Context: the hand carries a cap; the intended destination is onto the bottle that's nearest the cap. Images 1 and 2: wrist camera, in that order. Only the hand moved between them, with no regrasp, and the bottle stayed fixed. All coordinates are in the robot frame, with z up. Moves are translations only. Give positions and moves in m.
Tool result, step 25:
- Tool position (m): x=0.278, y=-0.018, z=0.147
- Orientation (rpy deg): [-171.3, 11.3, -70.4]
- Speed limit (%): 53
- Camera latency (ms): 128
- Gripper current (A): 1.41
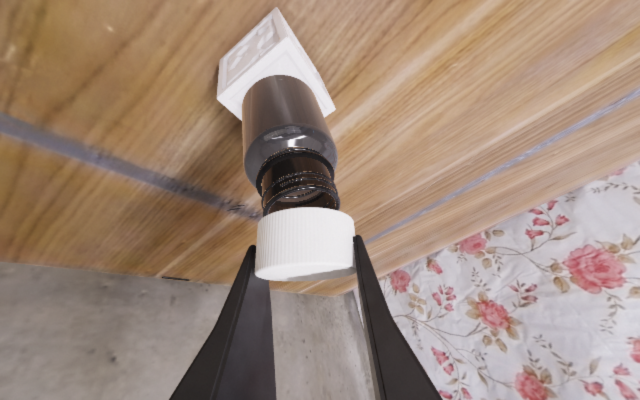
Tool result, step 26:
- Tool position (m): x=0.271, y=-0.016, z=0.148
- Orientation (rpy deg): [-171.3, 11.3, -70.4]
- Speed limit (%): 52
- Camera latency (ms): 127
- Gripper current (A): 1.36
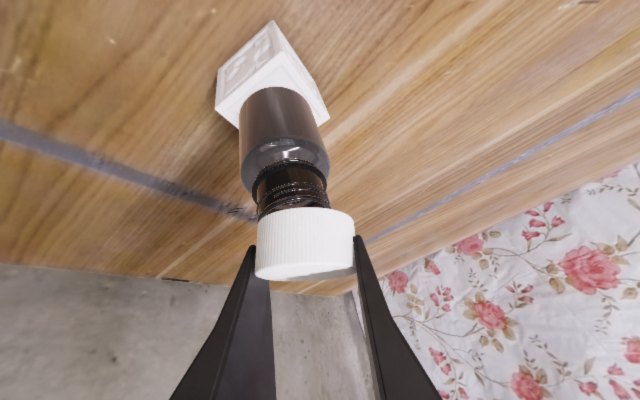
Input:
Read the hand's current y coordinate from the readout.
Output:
-0.016 m
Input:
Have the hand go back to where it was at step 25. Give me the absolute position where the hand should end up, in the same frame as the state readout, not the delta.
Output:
x=0.278, y=-0.018, z=0.147
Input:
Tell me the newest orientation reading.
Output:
[-171.3, 11.3, -70.4]
